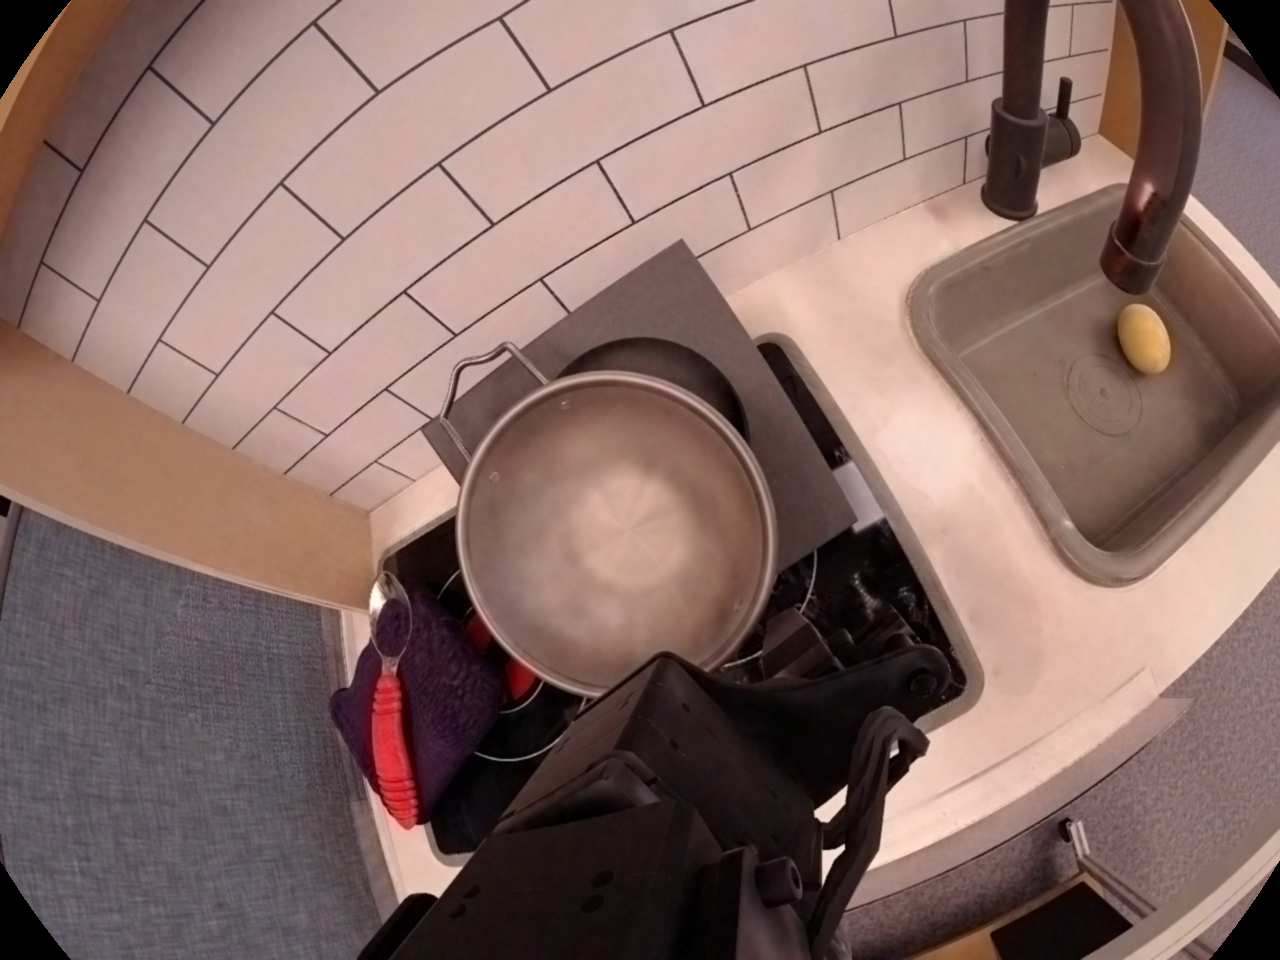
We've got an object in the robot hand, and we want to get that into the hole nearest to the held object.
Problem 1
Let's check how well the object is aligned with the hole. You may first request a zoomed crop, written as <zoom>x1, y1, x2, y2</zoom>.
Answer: <zoom>260, 210, 860, 810</zoom>
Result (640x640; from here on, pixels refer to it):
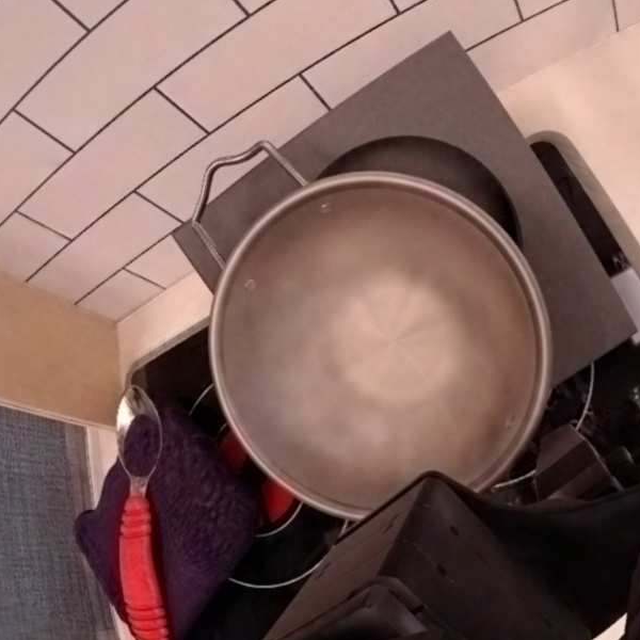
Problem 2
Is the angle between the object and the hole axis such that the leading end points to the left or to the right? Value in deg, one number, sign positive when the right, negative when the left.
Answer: 11
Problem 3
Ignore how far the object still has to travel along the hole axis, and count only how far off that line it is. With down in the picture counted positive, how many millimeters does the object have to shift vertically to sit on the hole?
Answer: -26.4 mm
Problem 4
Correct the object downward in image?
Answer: No
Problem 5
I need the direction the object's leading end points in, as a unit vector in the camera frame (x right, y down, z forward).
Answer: [0.22, -0.05, 0.97]
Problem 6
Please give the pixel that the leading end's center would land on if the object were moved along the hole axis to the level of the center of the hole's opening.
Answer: (394, 330)
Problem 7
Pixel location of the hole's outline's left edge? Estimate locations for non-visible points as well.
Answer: (291, 253)
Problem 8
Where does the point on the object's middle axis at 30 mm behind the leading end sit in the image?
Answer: (365, 356)
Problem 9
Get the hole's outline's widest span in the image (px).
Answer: 232 px
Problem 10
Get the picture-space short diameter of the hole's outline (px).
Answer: 227 px
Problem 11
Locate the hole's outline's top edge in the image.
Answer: (406, 135)
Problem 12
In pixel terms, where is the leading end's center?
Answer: (392, 340)
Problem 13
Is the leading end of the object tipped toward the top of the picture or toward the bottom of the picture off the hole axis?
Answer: down
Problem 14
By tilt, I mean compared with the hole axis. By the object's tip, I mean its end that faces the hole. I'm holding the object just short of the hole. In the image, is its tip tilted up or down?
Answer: Down
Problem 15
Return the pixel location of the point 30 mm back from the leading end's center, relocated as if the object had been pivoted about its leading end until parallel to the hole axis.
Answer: (386, 376)
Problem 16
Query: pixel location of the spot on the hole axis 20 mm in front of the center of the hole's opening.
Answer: (404, 265)
